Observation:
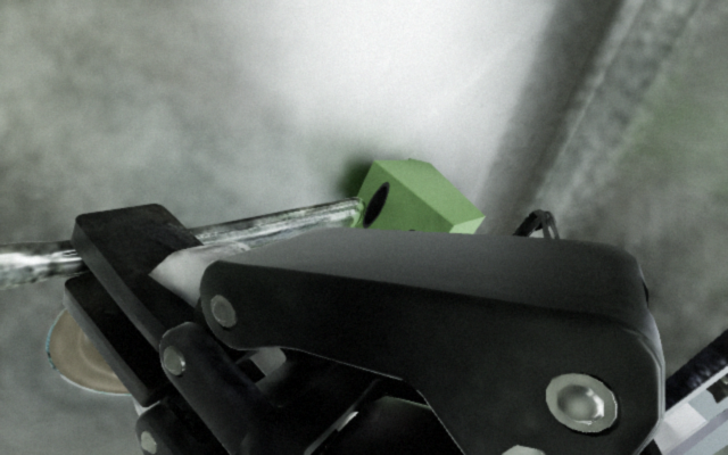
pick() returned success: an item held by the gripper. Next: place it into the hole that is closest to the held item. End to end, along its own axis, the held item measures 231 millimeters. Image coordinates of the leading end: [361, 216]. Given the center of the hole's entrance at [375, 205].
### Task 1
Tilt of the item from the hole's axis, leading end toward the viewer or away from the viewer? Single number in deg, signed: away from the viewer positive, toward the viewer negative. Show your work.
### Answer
If it were straight, the item would be seen about 40° from end-on
It's seen about 40° from end-on
Its tail end leans 40 - 40 = 0°
Answer: 0
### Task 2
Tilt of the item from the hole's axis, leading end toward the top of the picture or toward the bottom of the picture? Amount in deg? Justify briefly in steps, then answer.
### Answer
Leading end at [361, 216]
50 mm back along its center line: [272, 230]
If it were straight, that would be at [271, 233]
The difference has a component of 2.9 px toward the top of the picture
At about 2.83 px/mm, that's 2.9 / 2.83 = 1.0 mm
Its tail end leans asin(1.0 / 50) = 1° that way, so its leading end points toward the bottom of the picture
Answer: 1° down
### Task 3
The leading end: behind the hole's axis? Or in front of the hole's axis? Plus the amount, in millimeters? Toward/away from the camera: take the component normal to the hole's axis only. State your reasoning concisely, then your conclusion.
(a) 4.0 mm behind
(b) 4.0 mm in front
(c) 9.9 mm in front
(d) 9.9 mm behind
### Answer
Leading end at [361, 216], hole at [375, 205]
Gap along the axis ≈ 16.4 mm
Pushed straight in, it lands at [383, 212]
Its miss has a component of 6.6 px toward the viewer
Scale that way ≈ 1.63 px/mm
Offset = 6.6 / 1.63 = 4.0 mm
Answer: b
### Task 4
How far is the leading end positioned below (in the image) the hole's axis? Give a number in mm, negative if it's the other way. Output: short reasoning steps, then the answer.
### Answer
Leading end at [361, 216], hole at [375, 205]
Gap along the axis ≈ 16.4 mm
Pushed straight in, it lands at [383, 212]
Its miss has a component of 8.1 px toward the bottom of the picture
Scale that way ≈ 2.07 px/mm
Offset = 8.1 / 2.07 = 3.9 mm
Answer: 3.9
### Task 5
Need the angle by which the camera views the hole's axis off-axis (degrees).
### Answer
38
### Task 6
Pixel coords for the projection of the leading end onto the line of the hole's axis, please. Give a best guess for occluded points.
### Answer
[353, 209]
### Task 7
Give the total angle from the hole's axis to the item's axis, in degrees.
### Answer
1
